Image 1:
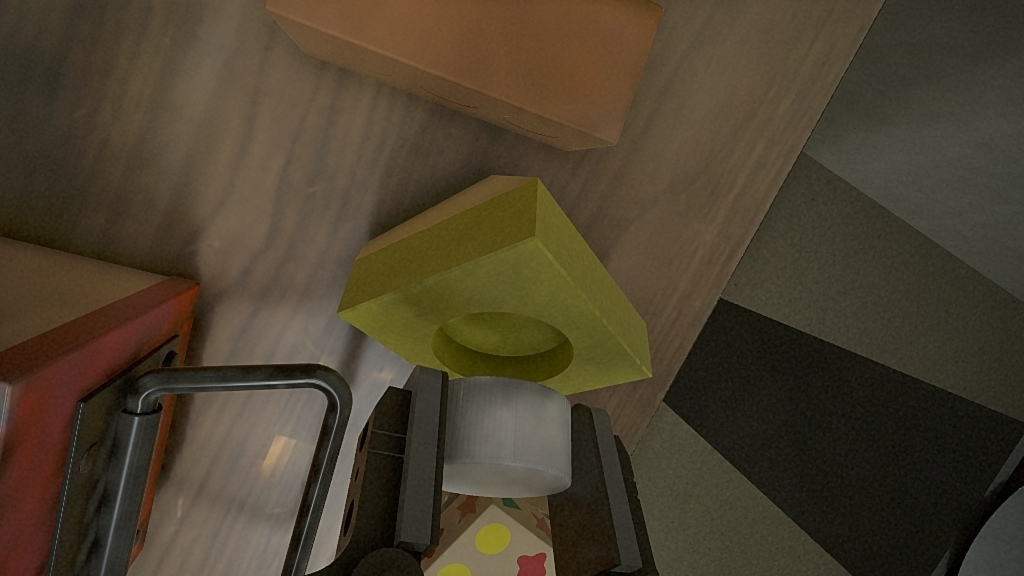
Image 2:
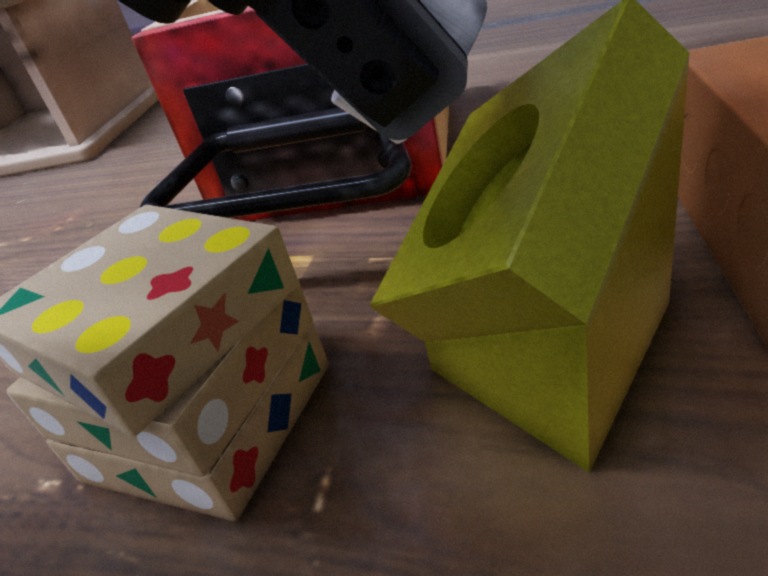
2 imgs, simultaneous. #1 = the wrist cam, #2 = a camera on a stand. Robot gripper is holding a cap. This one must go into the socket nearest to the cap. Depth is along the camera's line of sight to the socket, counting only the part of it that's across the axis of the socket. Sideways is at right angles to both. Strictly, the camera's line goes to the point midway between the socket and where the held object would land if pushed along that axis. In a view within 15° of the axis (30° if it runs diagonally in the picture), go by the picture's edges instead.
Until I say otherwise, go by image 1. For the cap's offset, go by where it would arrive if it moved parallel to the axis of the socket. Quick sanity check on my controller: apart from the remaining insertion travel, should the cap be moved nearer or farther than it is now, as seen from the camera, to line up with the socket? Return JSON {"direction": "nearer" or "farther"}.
{"direction": "farther"}
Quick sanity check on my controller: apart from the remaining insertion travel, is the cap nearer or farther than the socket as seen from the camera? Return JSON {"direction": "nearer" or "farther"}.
{"direction": "nearer"}
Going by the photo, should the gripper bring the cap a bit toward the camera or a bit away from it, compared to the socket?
A bit away from the camera, 13.1 mm.
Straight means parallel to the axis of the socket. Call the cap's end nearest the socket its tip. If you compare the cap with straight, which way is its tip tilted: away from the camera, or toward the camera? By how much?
Toward the camera, 4 degrees
